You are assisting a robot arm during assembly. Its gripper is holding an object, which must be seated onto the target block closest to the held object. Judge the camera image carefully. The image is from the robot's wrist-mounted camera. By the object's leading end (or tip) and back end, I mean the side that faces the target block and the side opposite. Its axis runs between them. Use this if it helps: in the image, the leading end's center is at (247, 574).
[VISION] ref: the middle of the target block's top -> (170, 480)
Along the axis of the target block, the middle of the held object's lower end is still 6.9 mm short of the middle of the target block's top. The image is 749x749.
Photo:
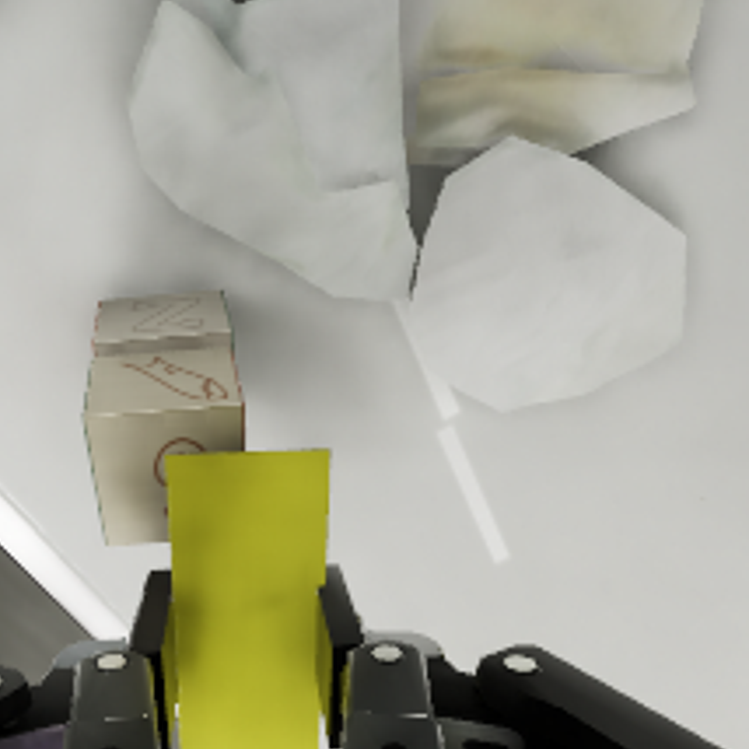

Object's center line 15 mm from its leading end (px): (250, 626)
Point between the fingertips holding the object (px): (248, 610)
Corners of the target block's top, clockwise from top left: (79, 416), (246, 402), (249, 536), (104, 549)
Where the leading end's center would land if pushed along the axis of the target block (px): (243, 555)
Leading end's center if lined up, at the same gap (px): (171, 498)
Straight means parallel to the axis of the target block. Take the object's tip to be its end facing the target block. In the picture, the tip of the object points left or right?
right
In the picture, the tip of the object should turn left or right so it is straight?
left
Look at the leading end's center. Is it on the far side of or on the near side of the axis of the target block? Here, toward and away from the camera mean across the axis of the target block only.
Far side
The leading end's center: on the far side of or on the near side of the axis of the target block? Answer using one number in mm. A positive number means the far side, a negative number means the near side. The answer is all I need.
20.1
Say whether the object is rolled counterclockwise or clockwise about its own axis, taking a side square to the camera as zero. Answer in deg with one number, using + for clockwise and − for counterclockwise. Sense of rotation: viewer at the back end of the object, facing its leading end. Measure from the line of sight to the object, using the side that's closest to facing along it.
3
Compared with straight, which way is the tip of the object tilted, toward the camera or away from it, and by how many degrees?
Toward the camera, 6°
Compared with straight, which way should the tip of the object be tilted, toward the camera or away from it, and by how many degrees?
Away from the camera, 6°
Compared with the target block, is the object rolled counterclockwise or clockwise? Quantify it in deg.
1° clockwise
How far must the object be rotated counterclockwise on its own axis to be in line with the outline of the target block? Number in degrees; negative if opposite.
1
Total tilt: 7°
